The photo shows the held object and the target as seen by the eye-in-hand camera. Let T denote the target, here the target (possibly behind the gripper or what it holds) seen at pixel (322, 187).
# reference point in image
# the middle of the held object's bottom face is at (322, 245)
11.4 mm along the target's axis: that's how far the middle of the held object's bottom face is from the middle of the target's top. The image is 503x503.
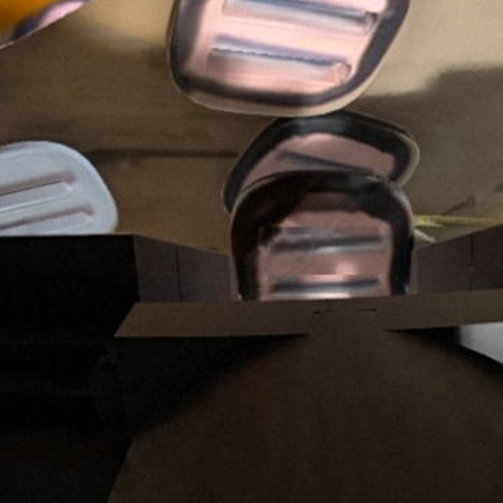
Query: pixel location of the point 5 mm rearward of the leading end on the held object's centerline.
(322, 257)
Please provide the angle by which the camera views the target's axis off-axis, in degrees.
56°
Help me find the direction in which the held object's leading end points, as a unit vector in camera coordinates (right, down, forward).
[-0.06, -0.47, 0.88]
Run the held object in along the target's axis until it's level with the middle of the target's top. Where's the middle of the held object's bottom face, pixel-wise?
(314, 208)
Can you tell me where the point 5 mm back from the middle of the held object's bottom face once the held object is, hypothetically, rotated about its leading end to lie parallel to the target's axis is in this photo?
(326, 262)
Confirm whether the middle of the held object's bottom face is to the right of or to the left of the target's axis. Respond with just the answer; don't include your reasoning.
left
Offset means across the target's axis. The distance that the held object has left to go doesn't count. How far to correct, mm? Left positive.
-3 mm
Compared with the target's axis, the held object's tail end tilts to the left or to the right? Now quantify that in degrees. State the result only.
left, 7°
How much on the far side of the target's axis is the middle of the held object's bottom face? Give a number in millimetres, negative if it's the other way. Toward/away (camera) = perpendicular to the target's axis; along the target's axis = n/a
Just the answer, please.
8
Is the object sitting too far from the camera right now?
Yes
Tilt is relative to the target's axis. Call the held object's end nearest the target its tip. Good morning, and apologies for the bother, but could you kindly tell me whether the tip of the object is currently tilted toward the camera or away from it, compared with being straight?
Away
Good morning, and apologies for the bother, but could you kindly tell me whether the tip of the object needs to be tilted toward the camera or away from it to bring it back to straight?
Toward
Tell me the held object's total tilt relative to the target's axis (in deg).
28°
